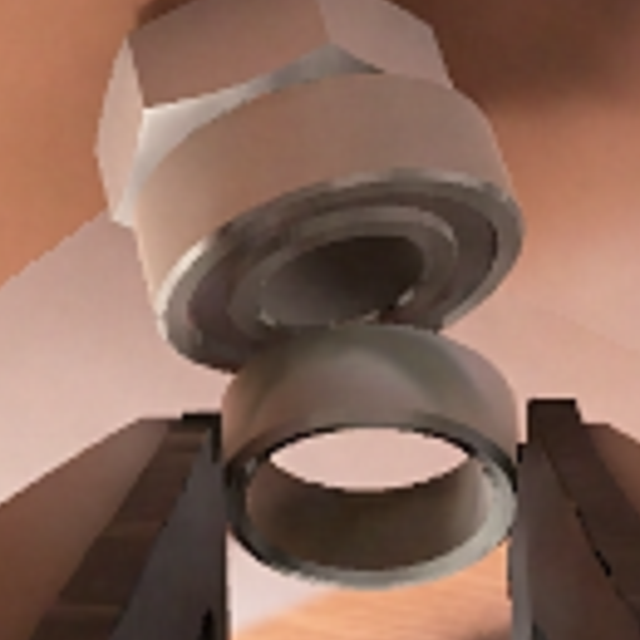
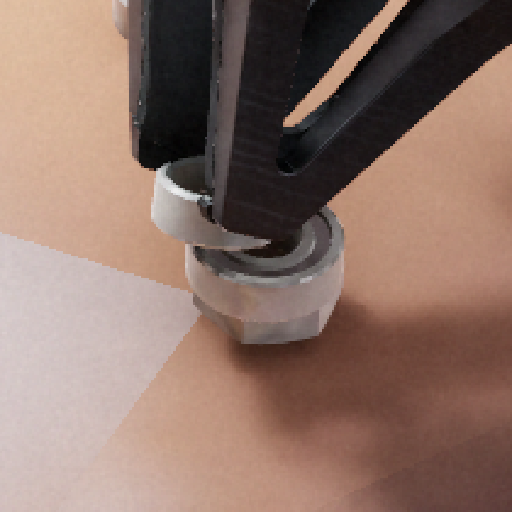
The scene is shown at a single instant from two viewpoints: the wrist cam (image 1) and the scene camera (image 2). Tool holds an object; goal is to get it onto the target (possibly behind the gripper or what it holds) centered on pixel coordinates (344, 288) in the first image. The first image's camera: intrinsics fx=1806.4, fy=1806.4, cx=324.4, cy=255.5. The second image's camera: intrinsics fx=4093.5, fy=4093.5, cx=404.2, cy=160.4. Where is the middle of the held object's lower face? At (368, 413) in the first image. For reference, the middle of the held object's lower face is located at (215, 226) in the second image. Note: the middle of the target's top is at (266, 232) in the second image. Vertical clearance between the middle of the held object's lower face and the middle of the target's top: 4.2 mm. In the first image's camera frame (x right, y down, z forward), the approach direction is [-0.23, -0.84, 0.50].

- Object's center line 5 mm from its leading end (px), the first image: (369, 482)
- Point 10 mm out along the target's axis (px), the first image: (388, 445)
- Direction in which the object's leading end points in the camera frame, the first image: [0.00, -0.73, 0.68]
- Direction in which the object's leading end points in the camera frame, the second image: [-0.14, 0.93, 0.35]
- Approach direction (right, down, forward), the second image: [-0.06, 0.78, 0.62]
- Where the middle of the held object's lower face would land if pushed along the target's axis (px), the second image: (214, 249)
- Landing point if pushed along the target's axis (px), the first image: (351, 352)
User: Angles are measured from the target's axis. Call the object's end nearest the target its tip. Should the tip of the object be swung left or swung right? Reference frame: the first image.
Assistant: It should be swung left.
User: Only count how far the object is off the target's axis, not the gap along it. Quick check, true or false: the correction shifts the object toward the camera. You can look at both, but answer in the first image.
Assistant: True
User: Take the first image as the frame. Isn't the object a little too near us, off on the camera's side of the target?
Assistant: No
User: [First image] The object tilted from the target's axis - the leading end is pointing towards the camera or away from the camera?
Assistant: Away
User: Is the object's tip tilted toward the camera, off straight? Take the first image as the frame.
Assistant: No.
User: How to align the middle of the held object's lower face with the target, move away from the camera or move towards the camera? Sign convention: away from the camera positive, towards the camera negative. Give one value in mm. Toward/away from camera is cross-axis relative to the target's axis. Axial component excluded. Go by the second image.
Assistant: 4.2
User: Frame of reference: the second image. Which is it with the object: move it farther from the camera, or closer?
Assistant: Move it farther from the camera, 4.2 mm.
